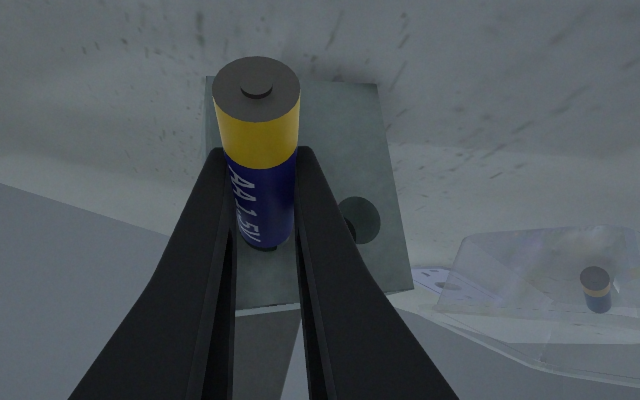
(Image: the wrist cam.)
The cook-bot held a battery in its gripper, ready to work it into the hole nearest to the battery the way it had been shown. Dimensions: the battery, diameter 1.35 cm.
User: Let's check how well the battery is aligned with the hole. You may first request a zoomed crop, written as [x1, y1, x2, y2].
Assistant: [160, 80, 380, 300]
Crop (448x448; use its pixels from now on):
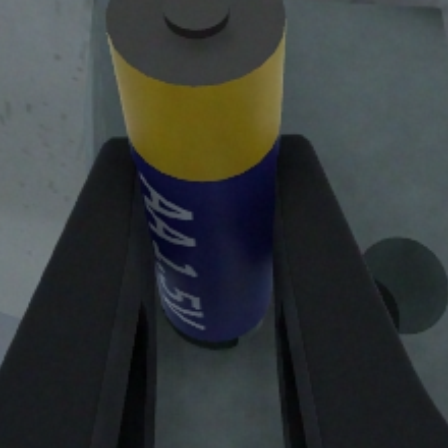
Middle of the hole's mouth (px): (215, 296)
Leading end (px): (216, 291)
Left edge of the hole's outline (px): (160, 292)
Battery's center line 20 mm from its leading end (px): (210, 208)
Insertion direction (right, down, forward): [-0.29, 0.30, 0.91]
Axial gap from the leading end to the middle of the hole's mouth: 10 mm
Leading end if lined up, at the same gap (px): (230, 275)
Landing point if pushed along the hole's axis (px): (203, 310)

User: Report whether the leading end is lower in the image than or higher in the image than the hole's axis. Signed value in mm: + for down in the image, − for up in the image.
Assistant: 2

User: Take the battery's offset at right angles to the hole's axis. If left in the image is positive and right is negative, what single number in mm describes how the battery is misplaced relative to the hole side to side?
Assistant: +2 mm

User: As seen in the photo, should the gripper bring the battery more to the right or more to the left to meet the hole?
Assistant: It should bring it more to the right.

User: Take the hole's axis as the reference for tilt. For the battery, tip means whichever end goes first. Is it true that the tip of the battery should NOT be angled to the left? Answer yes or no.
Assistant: no

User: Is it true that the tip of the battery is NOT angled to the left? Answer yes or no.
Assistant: yes

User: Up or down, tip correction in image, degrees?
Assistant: Up 11°

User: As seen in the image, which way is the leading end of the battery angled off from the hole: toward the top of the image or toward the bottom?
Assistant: bottom
